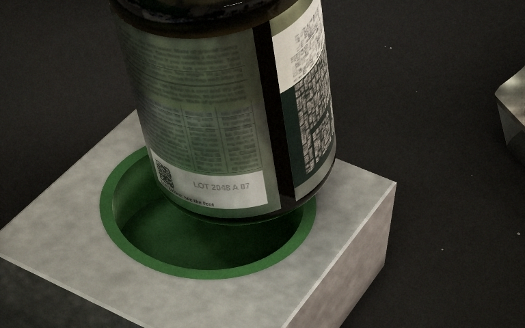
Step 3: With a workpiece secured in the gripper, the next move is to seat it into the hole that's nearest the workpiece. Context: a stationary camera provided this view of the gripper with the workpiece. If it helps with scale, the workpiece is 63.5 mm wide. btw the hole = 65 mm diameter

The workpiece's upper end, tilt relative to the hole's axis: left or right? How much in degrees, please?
Left, 9°

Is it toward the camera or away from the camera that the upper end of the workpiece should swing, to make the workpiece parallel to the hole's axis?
Away

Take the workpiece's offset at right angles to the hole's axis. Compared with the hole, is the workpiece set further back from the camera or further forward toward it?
Further back

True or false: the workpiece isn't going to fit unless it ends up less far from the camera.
True
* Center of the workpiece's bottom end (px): (245, 163)
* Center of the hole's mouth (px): (208, 201)
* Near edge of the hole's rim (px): (205, 269)
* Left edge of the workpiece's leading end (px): (160, 171)
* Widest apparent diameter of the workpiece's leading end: 174 px
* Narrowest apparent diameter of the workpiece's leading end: 120 px
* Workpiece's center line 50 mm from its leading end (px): (225, 51)
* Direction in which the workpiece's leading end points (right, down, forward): [0.12, 0.71, 0.69]
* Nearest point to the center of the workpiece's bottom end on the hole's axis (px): (208, 189)
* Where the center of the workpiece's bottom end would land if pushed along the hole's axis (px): (245, 175)
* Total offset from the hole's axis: 18.7 mm
